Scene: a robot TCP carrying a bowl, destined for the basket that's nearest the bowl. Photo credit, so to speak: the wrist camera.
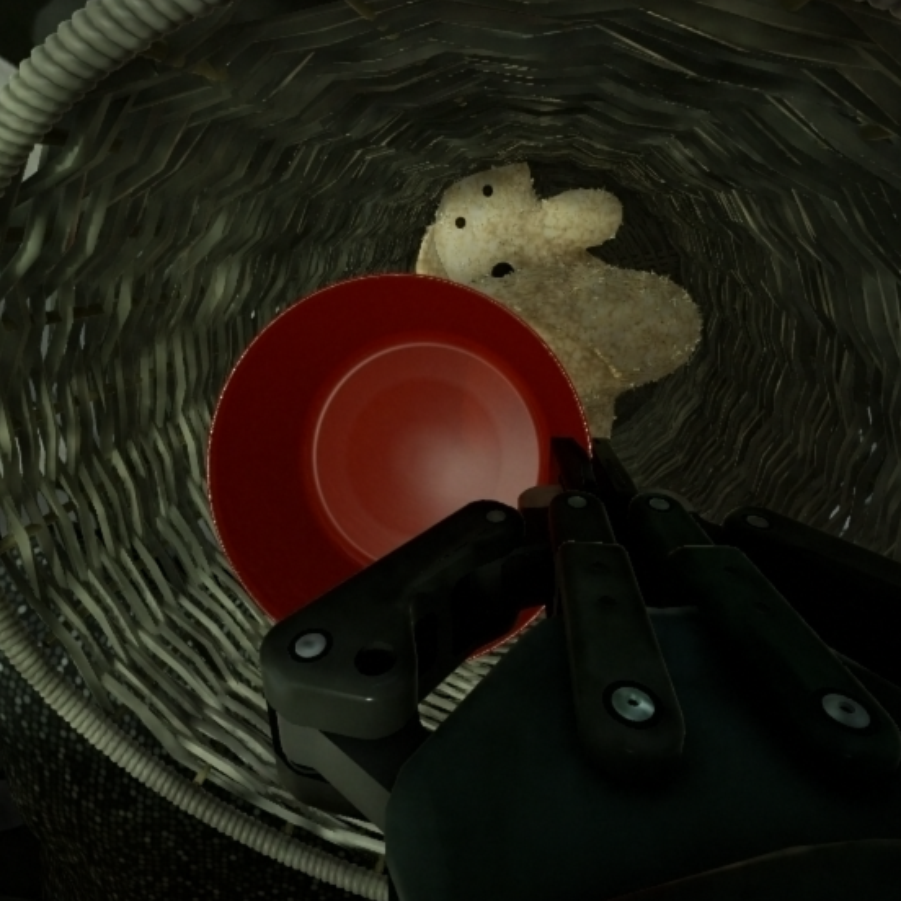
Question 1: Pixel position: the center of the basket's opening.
[515, 433]
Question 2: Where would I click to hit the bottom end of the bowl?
[423, 458]
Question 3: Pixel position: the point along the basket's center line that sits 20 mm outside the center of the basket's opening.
[516, 457]
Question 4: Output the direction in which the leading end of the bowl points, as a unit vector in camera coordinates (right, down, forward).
[0.16, -0.01, 0.99]
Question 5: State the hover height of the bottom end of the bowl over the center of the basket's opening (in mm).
21.1
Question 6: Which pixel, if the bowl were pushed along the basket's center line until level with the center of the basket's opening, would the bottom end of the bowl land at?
[430, 433]
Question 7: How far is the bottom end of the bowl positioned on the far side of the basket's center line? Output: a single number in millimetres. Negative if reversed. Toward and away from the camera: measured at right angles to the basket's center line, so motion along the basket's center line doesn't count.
4.3
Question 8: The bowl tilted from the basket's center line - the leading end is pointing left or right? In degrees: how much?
7.1° right
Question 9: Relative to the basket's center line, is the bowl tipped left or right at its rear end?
left
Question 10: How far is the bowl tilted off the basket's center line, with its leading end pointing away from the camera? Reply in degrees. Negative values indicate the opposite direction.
23.5
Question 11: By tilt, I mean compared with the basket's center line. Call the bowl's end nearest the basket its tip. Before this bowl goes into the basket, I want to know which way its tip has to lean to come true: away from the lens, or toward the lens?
Toward the lens
